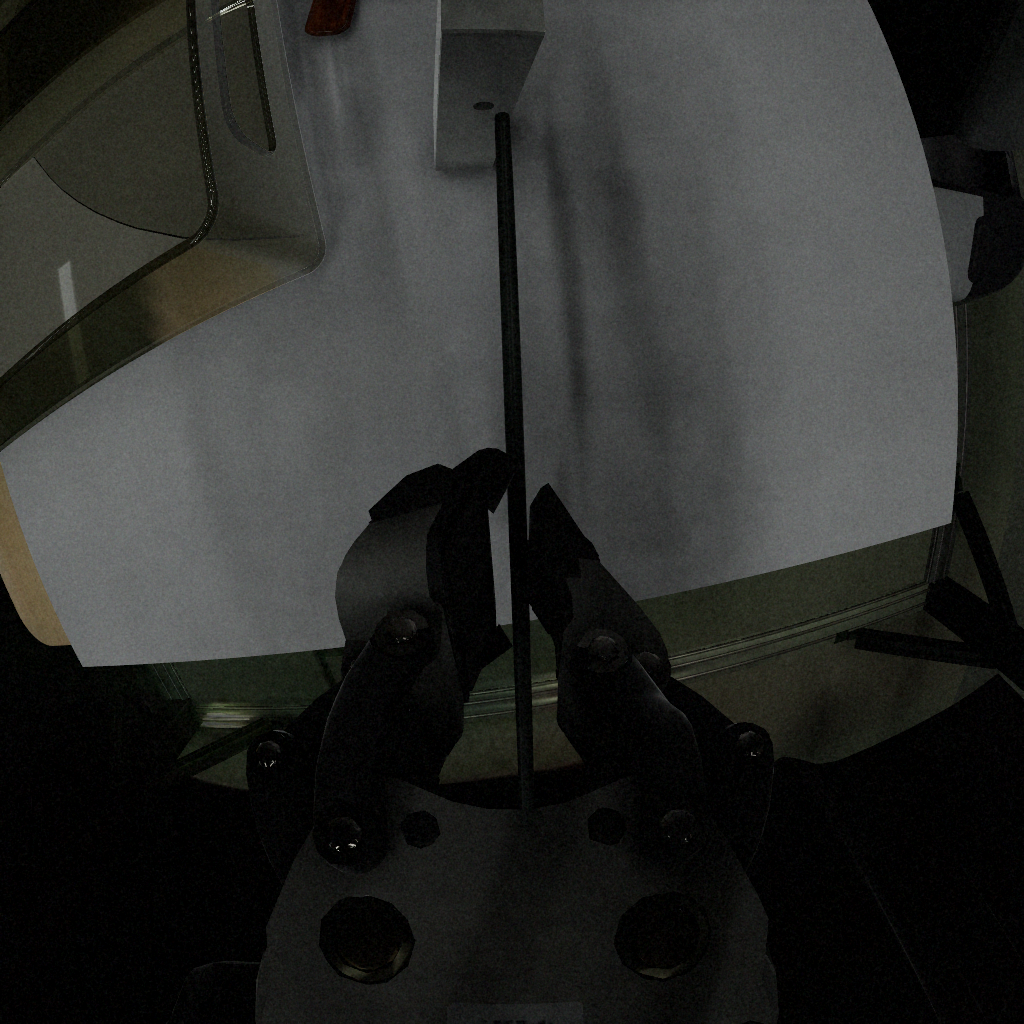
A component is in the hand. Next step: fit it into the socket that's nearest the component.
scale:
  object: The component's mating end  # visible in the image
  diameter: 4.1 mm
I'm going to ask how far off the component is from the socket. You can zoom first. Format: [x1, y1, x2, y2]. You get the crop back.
[450, 60, 590, 200]
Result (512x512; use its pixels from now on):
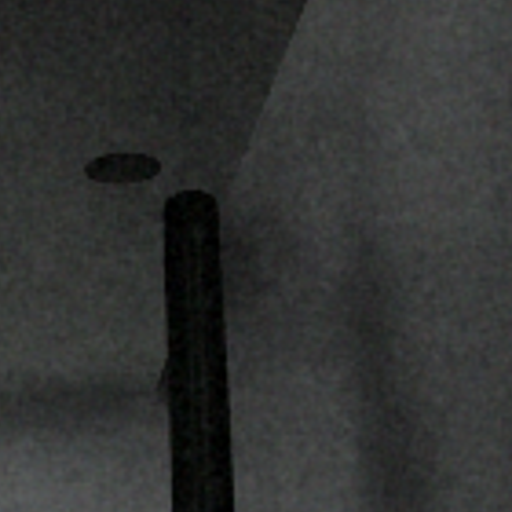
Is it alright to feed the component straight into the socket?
No. Shift the component 5 mm to the left and 2 mm away from the viewer. Then guide it straight in.
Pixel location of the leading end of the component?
[190, 195]
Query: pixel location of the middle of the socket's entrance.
[123, 168]
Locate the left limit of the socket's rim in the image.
[84, 171]
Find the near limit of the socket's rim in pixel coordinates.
[121, 152]
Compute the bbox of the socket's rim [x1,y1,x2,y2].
[84, 152, 161, 184]
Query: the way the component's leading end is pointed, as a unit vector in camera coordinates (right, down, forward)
[-0.04, -0.95, -0.32]
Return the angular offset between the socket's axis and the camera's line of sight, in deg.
63
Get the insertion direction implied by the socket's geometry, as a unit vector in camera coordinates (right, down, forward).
[-0.05, -0.94, -0.33]
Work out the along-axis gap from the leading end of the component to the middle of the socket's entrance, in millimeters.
4
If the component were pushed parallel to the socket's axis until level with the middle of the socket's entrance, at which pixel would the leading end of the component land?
[188, 152]
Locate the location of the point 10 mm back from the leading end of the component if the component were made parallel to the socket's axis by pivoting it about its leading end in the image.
[197, 317]
